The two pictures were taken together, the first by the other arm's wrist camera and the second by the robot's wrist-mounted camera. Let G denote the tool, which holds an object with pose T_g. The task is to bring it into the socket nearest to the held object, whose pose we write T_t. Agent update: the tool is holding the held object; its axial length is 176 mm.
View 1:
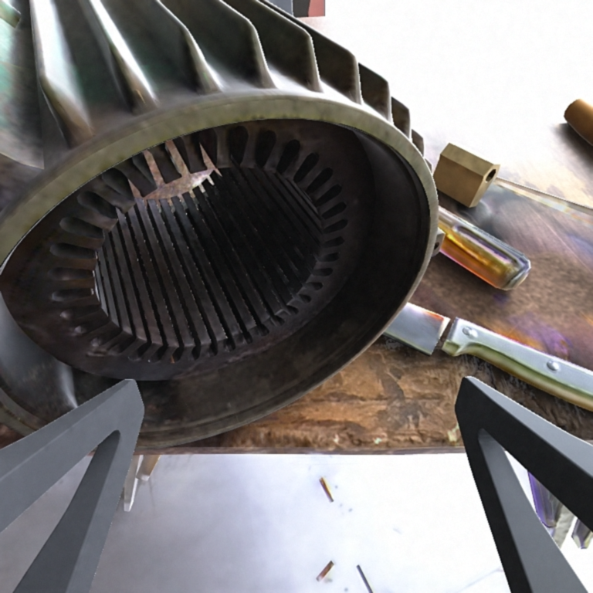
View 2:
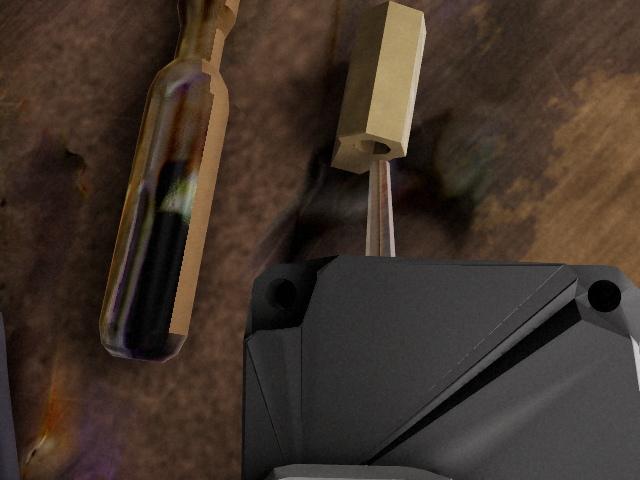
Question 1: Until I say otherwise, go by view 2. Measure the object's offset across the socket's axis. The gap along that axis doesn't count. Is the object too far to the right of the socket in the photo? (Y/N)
Y
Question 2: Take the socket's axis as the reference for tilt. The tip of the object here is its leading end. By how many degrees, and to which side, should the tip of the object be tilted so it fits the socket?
10° to the right
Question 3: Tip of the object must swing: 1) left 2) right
2
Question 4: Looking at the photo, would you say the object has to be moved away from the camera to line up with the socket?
No
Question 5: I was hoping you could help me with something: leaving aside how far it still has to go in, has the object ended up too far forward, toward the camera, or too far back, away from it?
back
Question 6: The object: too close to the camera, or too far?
Too far
